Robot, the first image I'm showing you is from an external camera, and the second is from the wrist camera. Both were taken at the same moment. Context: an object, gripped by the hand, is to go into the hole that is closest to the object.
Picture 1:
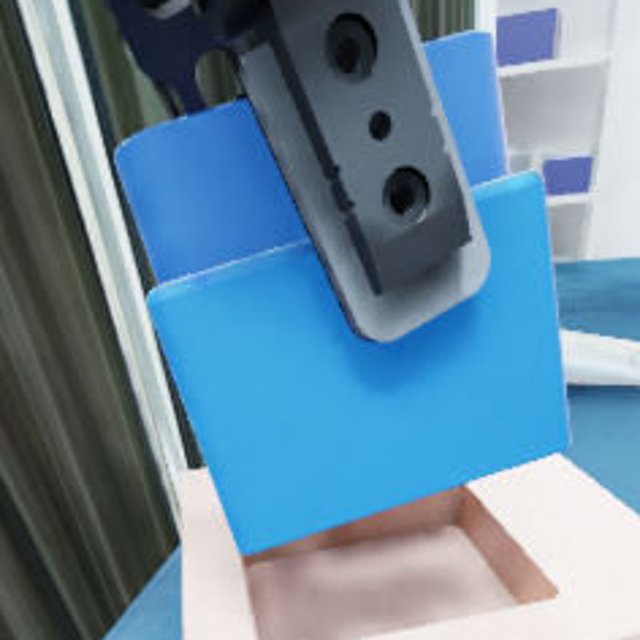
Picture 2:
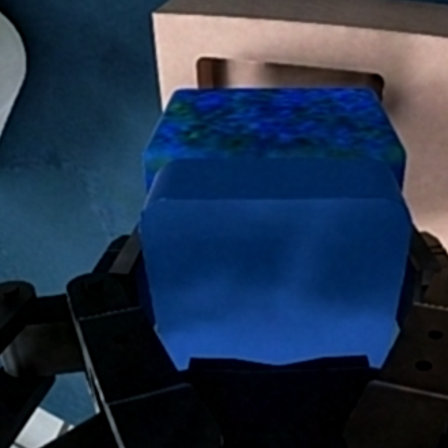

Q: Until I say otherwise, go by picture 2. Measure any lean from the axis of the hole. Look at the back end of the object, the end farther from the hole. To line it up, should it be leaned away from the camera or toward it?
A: Away

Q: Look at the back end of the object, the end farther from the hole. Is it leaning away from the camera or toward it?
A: Toward it

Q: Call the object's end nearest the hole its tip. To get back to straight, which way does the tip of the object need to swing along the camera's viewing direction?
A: Toward the camera

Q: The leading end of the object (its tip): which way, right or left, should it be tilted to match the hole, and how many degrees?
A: Right, 10°
